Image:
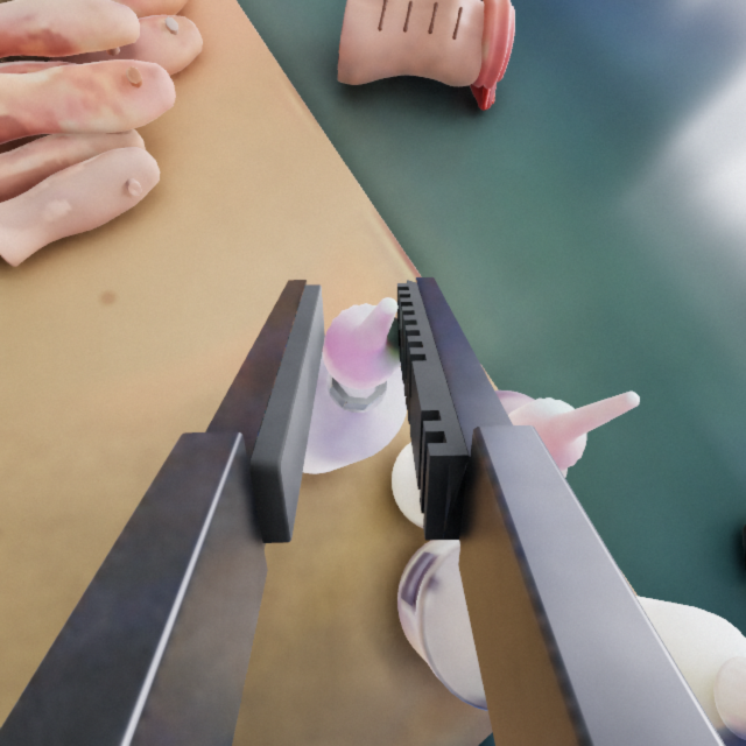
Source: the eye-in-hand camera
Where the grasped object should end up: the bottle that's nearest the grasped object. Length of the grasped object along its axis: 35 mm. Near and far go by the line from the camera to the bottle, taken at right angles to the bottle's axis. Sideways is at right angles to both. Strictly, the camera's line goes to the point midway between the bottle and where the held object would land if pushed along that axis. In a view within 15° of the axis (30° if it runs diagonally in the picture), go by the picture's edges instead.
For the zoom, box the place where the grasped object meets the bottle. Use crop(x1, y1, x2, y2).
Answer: crop(210, 200, 470, 460)
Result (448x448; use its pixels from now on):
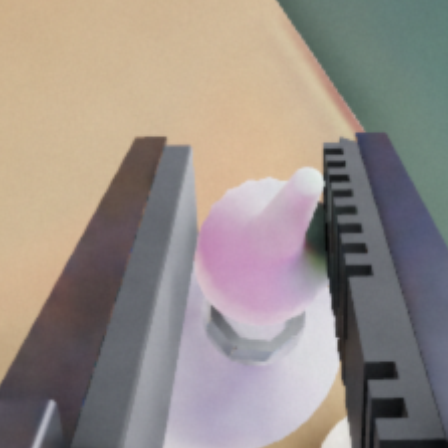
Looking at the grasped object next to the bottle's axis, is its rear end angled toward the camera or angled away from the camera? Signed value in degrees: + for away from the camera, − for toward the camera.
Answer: -7
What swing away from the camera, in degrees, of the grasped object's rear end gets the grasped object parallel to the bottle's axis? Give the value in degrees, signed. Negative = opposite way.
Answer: 7
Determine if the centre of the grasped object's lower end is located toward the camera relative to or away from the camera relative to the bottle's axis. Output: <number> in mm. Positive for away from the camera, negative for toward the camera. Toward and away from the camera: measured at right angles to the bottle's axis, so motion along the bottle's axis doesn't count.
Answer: 4
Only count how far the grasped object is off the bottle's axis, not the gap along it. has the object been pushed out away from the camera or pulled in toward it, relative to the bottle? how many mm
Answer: pushed out away from the camera, 4 mm
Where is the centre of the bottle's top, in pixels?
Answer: (257, 304)
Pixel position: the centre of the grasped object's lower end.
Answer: (258, 262)
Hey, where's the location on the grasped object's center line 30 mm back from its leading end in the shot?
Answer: (294, 195)
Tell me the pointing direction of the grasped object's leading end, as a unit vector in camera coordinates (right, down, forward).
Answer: [-0.14, 0.16, 0.98]
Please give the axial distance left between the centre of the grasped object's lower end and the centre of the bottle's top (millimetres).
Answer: 2 mm
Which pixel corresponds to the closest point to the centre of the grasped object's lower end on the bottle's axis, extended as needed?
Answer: (260, 299)
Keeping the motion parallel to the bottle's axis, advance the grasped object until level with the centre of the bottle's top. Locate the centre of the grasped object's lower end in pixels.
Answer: (256, 267)
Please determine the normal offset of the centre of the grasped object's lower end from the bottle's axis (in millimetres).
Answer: 5 mm
